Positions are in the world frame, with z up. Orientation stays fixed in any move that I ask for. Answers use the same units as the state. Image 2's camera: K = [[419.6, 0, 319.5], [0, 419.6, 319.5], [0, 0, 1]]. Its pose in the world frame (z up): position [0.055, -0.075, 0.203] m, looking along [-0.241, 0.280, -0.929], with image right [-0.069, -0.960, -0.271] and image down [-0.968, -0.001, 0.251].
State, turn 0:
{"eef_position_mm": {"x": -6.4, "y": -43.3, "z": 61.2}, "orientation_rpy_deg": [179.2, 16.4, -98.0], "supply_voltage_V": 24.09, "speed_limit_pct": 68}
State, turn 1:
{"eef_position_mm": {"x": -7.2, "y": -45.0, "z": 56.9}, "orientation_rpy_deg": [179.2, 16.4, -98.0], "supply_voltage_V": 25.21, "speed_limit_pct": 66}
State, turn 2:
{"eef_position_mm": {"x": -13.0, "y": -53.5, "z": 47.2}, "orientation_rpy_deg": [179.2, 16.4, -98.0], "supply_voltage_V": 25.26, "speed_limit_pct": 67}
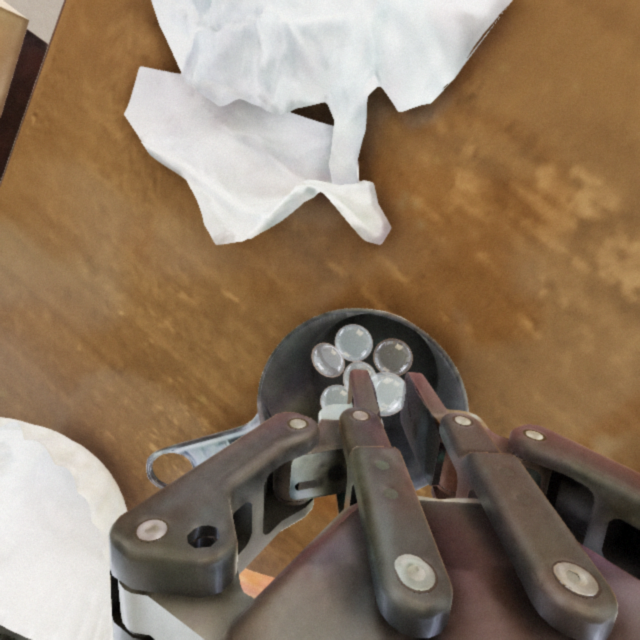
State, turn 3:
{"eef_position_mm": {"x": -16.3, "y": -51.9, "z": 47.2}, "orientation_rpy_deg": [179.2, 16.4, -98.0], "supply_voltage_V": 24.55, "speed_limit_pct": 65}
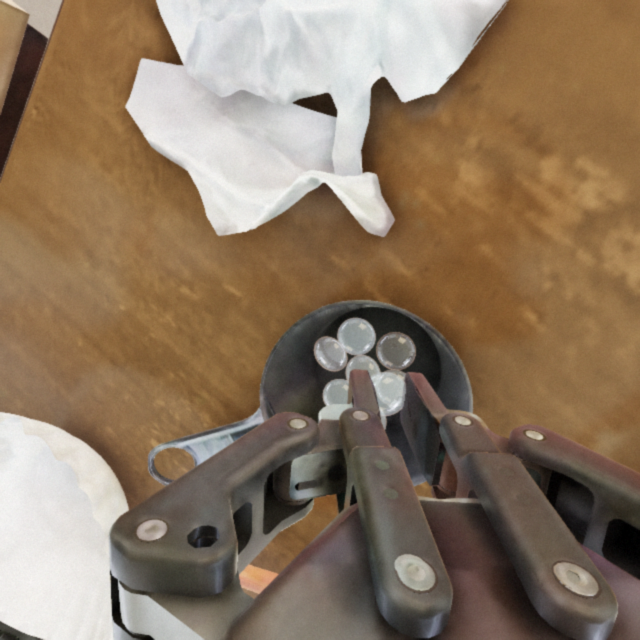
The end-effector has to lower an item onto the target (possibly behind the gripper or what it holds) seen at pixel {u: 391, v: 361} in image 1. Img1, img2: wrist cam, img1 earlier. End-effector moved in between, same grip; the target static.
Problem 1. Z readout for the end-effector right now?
47.2

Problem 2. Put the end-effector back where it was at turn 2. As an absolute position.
{"x": -13.0, "y": -53.5, "z": 47.2}
